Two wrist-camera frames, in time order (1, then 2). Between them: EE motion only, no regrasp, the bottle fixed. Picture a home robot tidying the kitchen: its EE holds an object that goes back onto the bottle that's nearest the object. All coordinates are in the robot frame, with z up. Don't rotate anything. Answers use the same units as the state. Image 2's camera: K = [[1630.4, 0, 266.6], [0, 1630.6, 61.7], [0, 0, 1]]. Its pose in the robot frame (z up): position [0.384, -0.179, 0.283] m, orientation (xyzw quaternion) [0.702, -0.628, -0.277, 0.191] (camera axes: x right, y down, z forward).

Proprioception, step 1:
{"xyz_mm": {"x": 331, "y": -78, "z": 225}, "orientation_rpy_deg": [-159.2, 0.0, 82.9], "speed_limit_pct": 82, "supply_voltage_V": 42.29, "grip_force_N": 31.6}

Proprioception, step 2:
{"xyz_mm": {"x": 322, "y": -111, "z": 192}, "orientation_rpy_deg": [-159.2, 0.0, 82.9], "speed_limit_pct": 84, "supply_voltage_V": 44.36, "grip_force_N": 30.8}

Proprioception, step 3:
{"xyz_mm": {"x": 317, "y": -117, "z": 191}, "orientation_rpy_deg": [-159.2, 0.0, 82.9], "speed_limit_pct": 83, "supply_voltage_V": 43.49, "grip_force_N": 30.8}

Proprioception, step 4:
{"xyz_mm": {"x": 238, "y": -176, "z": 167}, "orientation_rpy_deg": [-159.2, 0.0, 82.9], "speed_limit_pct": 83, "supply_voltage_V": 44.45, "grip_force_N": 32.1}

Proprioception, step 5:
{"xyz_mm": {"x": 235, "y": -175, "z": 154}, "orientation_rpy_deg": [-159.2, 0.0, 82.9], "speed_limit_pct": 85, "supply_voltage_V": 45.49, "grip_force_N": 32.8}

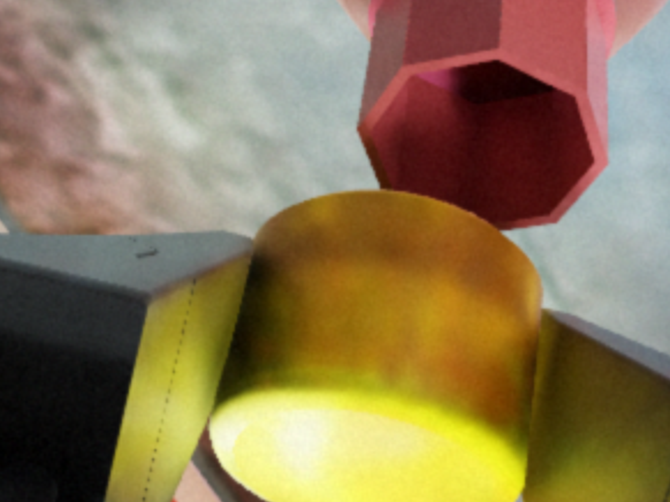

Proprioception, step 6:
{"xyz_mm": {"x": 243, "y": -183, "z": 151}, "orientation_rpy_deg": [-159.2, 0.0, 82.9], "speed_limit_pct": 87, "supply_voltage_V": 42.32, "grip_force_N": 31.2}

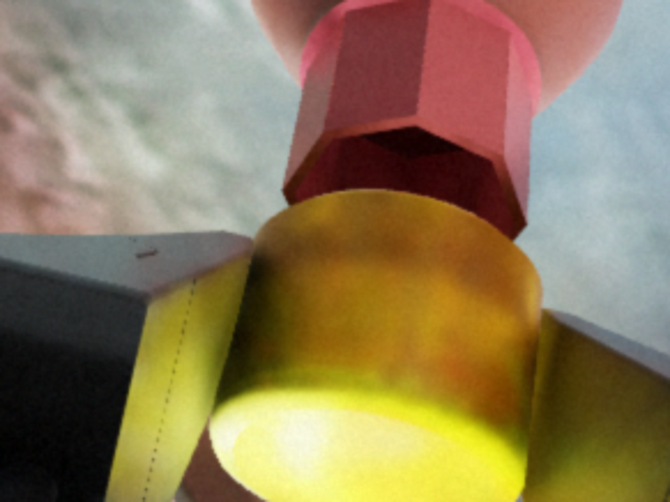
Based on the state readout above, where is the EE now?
{"x": 243, "y": -183, "z": 151}

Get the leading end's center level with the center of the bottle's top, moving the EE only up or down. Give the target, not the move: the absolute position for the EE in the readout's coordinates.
{"x": 243, "y": -183, "z": 146}

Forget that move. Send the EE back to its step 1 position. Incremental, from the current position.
{"x": 88, "y": 105, "z": 74}

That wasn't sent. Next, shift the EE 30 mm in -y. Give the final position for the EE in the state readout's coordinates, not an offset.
{"x": 243, "y": -213, "z": 151}
